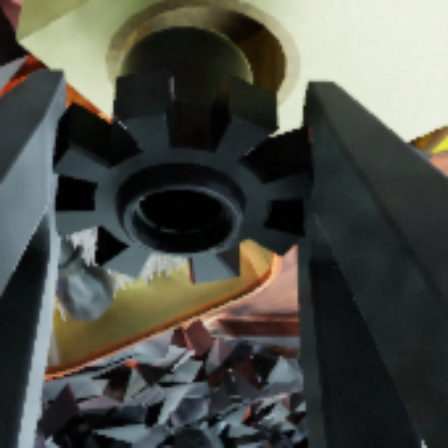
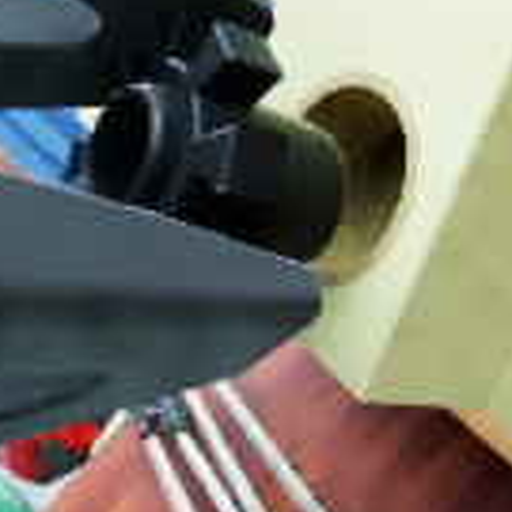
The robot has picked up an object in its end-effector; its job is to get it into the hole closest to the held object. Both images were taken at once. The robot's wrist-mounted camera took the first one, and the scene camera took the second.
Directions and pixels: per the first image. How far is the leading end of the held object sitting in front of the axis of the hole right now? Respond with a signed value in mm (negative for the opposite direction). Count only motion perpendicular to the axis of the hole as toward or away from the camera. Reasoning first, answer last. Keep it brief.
The first image: leading end at (185, 68), hole at (203, 67)
The second image: leading end at (302, 199), hole at (336, 175)
Let g be the gap along the axis, d the offset away from the first image's camera, and s the offset to the right in the first image
s ≈ -1.9 mm
In the first image it looks 0.2 mm out along the axis: 0.72 g + 0.69 d + 0.01 s = 0.2
In the second image it looks 2.4 mm out along the axis: 0.74 g - 0.52 d + 0.42 s = 2.4
Solving: g = 2.6 mm, d = -2.4 mm
Answer: +2.4

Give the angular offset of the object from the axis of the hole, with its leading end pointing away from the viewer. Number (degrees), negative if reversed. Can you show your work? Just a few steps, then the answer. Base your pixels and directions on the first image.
If it were straight, the object would be seen about 46° from end-on
It's seen about 45° from end-on
Its tail end leans 46 - 45 = 1° toward the viewer, so its leading end points away from the viewer
Answer: +1

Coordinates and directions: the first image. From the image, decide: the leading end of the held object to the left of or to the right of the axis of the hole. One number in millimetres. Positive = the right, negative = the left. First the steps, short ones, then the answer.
Leading end at (185, 68), hole at (203, 67)
Gap along the axis ≈ 2.6 mm
Pushed straight in, it lands at (186, 50)
Its miss has a component of 17.6 px to the left
Scale that way ≈ 9.3 px/mm
Offset = 17.6 / 9.3 = 1.9 mm
Answer: -1.9
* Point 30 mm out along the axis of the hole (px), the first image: (196, 310)
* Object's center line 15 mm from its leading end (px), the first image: (181, 180)
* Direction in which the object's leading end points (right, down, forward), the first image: [0.02, -0.66, 0.75]
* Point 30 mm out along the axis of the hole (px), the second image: (46, 89)
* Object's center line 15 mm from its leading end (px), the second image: (168, 165)
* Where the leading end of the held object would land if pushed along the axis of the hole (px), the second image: (322, 204)
